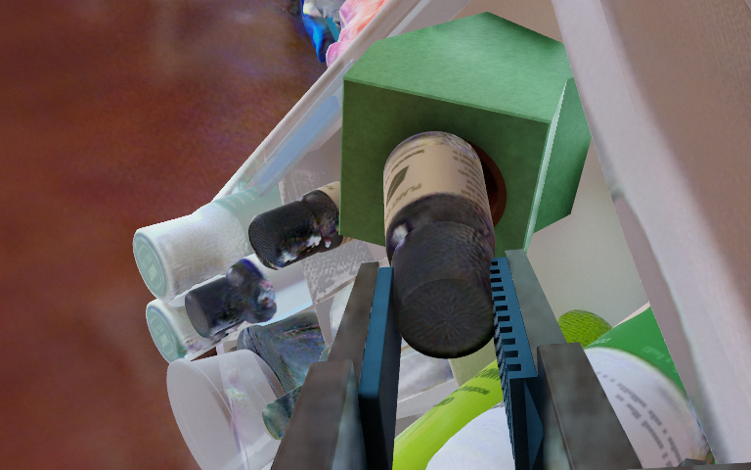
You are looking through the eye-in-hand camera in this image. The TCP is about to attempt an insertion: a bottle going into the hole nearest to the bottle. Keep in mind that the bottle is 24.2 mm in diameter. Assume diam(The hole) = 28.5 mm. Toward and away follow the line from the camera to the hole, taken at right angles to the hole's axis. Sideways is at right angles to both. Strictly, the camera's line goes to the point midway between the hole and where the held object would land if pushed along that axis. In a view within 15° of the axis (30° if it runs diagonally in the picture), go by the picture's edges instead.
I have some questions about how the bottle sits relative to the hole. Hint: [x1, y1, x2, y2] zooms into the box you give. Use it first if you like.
[220, 0, 600, 380]
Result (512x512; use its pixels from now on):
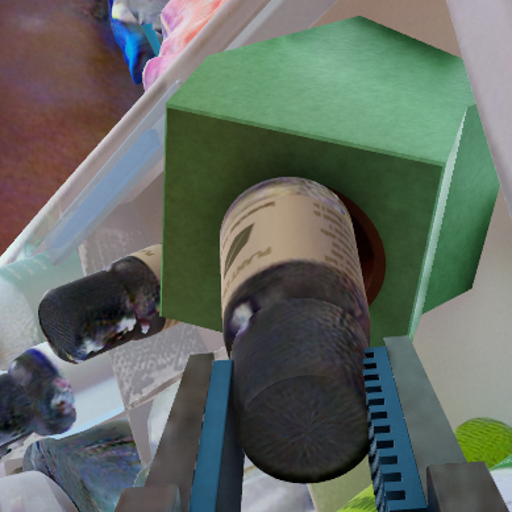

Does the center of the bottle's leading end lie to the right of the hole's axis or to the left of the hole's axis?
left

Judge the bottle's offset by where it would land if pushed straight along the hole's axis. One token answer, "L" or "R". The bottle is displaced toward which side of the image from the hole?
L

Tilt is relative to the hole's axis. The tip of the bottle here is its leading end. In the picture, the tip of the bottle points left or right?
left

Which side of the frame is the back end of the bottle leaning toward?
Right

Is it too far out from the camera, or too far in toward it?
Too far in toward the camera, 7.3 mm.

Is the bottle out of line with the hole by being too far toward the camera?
Yes

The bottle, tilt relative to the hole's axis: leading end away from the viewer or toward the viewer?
away

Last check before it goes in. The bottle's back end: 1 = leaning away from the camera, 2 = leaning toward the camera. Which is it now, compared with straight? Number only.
2
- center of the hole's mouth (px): [300, 255]
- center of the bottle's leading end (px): [286, 234]
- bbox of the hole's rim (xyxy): [230, 189, 373, 317]
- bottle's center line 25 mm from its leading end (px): [293, 305]
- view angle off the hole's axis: 35.8°
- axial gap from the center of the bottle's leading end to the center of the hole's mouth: 6.4 mm
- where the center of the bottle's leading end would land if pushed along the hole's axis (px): [295, 217]
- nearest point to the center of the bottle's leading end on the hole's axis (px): [291, 273]
